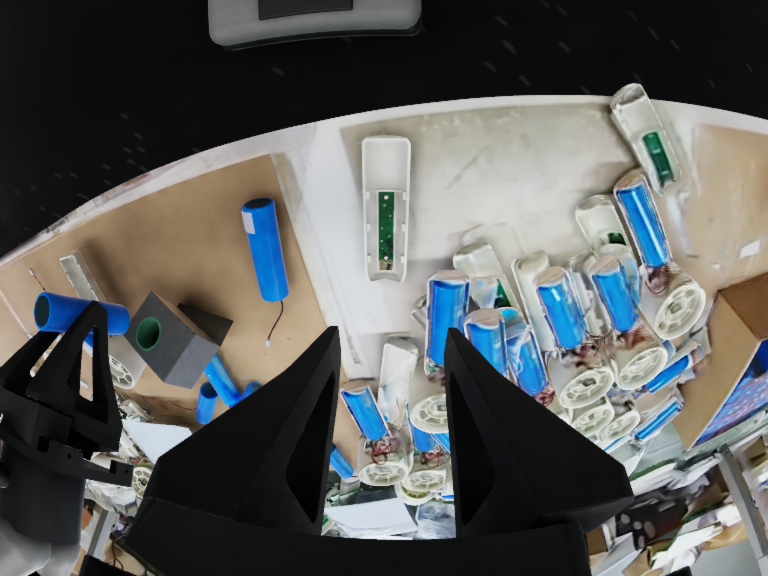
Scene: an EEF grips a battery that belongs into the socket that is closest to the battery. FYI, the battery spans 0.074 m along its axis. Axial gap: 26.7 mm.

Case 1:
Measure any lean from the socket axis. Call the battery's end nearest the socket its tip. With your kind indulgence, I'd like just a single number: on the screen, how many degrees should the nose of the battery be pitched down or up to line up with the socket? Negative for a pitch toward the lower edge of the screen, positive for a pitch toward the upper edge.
-13°
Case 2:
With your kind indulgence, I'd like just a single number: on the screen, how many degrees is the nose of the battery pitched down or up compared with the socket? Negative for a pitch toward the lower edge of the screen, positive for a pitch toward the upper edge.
+13°
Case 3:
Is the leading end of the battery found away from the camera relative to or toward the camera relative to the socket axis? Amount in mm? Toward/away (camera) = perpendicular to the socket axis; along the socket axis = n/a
7.9 mm away
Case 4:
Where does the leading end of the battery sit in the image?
(120, 320)
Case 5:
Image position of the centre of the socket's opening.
(148, 333)
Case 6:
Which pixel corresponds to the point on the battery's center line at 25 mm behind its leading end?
(97, 317)
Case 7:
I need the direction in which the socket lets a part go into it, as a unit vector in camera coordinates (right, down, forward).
[0.02, 0.36, 0.93]
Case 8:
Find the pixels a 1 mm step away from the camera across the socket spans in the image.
0.9
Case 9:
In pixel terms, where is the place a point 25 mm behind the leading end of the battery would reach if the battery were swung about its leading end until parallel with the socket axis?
(98, 309)
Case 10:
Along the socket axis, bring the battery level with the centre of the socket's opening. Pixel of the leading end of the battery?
(141, 330)
